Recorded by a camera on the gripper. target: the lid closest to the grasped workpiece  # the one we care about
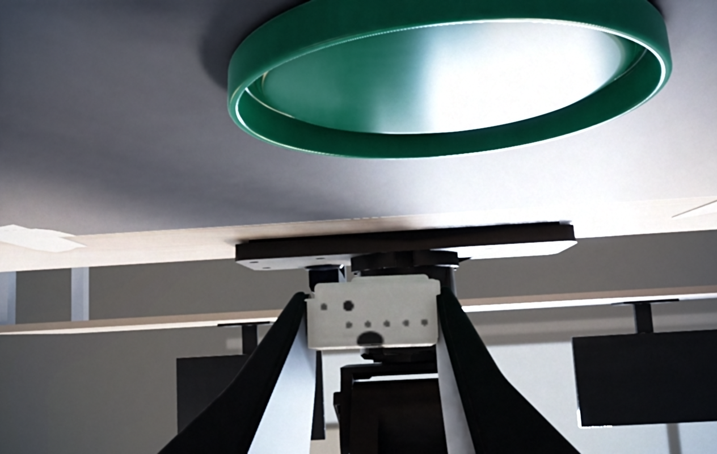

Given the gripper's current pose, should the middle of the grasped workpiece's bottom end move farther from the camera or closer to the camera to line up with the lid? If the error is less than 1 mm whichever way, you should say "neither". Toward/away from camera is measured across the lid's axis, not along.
farther
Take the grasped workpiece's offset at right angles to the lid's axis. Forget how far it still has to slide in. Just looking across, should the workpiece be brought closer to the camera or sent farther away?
farther away
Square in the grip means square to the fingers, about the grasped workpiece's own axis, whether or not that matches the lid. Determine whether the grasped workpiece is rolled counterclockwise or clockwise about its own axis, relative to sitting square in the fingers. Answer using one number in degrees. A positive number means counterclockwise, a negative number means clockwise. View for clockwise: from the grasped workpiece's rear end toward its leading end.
0
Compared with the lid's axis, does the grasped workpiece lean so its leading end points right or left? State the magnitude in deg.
1 deg right
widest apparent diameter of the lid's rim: 425 px
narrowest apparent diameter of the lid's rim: 129 px
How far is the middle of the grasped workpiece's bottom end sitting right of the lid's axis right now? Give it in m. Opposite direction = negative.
-0.0157
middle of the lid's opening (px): [443, 108]
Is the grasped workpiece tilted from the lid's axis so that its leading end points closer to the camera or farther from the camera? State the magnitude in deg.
2 deg farther
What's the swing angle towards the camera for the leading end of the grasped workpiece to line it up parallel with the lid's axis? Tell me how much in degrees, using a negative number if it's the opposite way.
2
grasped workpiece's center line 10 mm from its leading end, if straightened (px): [381, 331]
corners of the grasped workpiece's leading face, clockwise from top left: [314, 277], [439, 272], [433, 284], [326, 288]
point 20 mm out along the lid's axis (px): [449, 199]
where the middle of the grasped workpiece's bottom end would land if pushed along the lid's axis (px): [368, 103]
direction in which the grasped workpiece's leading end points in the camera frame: [-0.03, -0.98, 0.18]
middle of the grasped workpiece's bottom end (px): [378, 281]
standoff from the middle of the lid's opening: 0.0368 m
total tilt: 2 deg
